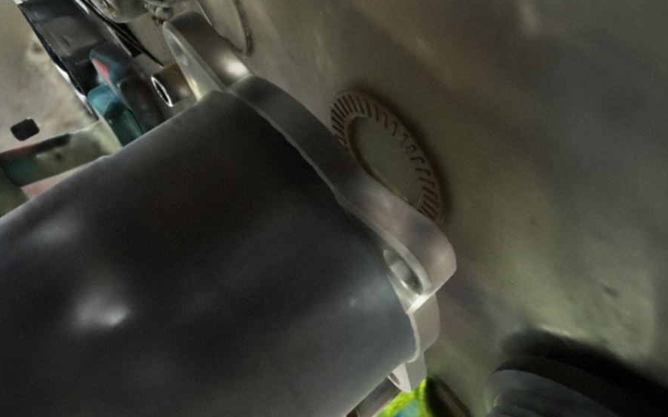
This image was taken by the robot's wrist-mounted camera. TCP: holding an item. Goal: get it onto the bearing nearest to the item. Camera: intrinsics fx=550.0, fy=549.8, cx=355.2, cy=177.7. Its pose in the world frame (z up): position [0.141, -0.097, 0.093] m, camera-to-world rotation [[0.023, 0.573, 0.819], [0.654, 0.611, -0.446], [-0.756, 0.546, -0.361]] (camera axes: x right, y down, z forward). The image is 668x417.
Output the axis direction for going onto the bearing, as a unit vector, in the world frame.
[0.00, 0.00, -1.00]
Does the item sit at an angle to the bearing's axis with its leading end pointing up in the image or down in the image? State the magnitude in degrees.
Up, 1 degree
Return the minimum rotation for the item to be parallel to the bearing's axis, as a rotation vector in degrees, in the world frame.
[1, -1, 0]
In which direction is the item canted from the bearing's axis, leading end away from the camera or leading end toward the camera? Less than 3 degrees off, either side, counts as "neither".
neither
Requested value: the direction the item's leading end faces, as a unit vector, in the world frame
[-0.02, -0.01, -1.00]
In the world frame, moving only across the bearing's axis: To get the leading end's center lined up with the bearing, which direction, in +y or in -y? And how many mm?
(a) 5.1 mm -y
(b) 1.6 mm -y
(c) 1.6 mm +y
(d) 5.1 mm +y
b
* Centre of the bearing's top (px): (380, 164)
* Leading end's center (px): (319, 209)
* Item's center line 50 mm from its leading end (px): (205, 295)
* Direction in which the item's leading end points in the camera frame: [0.75, -0.56, 0.35]
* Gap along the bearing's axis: 32.2 mm
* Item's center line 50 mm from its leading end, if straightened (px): (204, 293)
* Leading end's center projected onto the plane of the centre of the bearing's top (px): (382, 163)
